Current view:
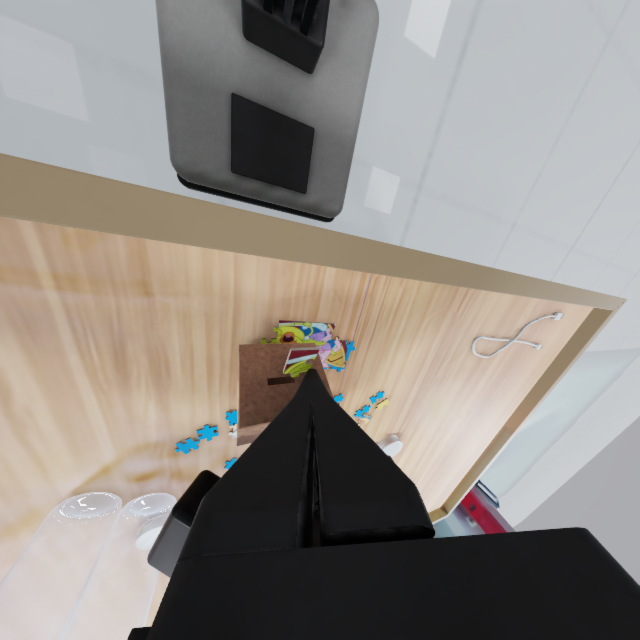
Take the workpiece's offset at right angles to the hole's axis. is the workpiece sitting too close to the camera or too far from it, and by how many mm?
too close to the camera, 7.6 mm

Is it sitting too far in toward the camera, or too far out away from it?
Too far in toward the camera

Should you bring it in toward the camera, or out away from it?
Out away from it

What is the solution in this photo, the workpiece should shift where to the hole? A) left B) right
A
